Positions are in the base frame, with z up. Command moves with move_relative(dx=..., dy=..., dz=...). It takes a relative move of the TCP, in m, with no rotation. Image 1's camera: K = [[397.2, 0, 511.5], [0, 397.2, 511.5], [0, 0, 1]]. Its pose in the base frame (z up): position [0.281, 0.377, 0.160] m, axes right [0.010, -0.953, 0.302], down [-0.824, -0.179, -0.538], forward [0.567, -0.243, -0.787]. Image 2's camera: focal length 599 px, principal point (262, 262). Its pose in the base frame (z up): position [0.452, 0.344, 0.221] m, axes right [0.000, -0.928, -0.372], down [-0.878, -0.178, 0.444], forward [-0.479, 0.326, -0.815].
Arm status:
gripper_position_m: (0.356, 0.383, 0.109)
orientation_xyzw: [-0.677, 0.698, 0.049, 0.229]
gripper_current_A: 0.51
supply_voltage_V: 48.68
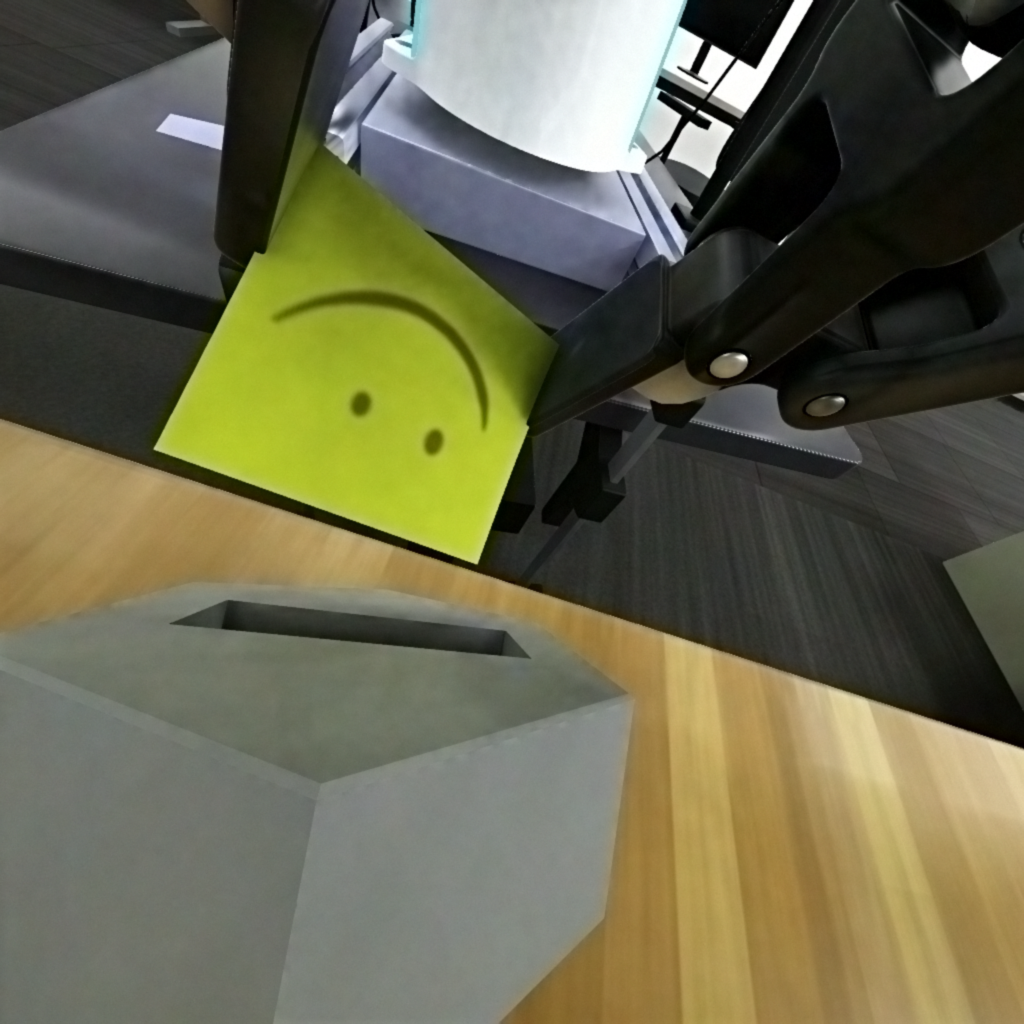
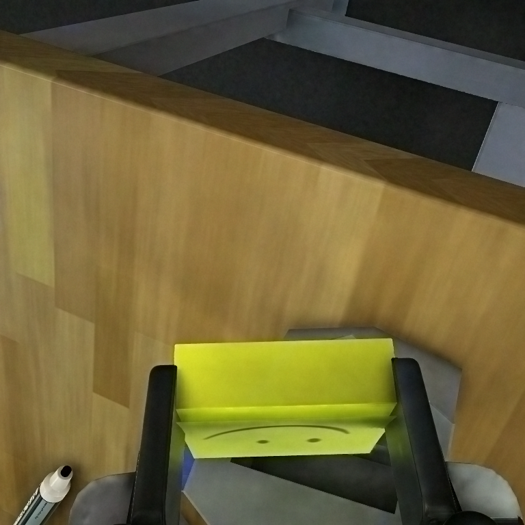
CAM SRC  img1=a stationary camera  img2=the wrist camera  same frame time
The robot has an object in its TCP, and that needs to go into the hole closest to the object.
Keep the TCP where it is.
move_relative(dx=0.000, dy=0.000, dz=0.000)
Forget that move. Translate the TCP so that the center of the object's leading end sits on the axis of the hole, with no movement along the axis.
move_relative(dx=-0.001, dy=-0.009, dz=0.001)
